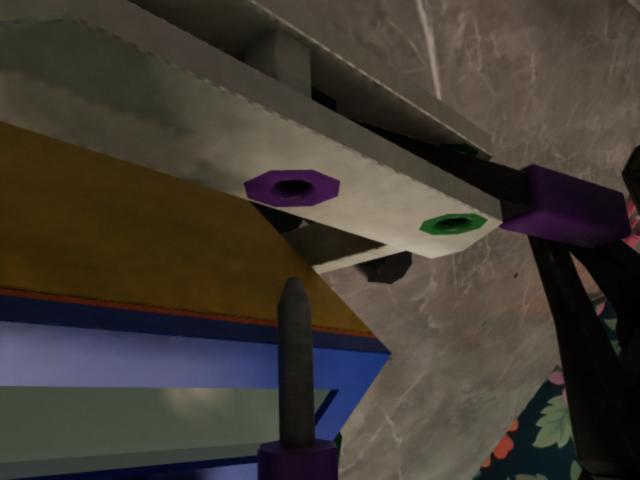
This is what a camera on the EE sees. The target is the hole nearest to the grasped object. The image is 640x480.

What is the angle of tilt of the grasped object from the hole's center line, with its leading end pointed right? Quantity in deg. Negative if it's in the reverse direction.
-0.2

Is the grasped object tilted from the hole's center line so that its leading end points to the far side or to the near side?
Near side

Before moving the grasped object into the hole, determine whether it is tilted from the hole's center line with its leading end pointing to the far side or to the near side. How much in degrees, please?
Near side, 7.9°

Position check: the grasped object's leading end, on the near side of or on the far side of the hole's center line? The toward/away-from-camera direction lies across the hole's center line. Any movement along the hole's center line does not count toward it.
Far side

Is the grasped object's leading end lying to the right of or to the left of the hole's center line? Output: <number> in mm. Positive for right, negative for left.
0

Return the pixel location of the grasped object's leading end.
[293, 277]

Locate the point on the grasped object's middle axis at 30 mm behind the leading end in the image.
[297, 456]

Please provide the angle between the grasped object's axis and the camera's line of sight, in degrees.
84.0°

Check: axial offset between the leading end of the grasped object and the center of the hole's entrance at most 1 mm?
No

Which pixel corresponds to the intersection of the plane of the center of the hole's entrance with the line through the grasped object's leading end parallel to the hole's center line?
[292, 193]

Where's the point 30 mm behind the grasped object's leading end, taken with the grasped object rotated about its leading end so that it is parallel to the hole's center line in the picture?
[297, 460]
